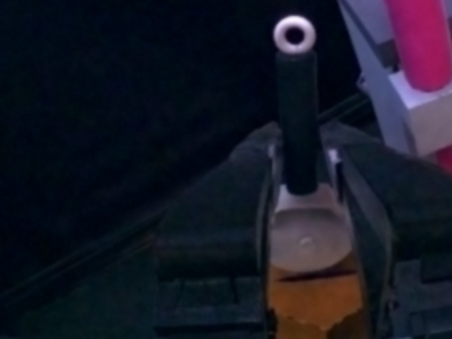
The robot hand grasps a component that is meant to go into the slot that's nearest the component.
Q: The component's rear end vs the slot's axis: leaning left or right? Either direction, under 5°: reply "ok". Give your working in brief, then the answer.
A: Leading end at x=308, y=271
50 mm back along its center line: x=305, y=189
If it were straight, that would be at x=303, y=188
The difference has a component of 1.8 px right
At about 2.6 px/mm, that's 1.8 / 2.6 = 0.7 mm
Its rear end leans asin(0.7 / 50) = 1° that way, so its leading end points left
Answer: ok
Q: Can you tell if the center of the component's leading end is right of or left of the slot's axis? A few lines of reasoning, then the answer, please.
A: Leading end at x=308, y=271, slot at x=318, y=276
Gap along the axis ≈ 6.1 mm
Pushed straight in, it lands at x=309, y=279
Its miss has a component of 9.2 px left
Scale that way ≈ 2.13 px/mm
Offset = 9.2 / 2.13 = 4.3 mm
Answer: left
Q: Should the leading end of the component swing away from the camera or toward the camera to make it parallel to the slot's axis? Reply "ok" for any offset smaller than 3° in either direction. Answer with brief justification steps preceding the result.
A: If it were straight, the component would be seen about 40° from end-on
It's seen about 38° from end-on
Its rear end leans 40 - 38 = 2° toward the camera, so its leading end points away from the camera
Answer: ok
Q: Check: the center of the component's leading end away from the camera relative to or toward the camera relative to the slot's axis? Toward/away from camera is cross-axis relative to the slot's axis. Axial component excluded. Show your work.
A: Leading end at x=308, y=271, slot at x=318, y=276
Gap along the axis ≈ 6.1 mm
Pushed straight in, it lands at x=309, y=279
Its miss has a component of 2.4 px toward the camera
Scale that way ≈ 1.61 px/mm
Offset = 2.4 / 1.61 = 1.5 mm
Answer: toward
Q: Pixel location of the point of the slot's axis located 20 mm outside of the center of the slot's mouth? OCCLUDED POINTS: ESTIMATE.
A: x=317, y=248
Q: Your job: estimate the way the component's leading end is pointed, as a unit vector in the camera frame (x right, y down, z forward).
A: [0.05, 0.86, 0.51]
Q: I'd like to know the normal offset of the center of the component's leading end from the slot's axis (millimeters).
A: 4.6
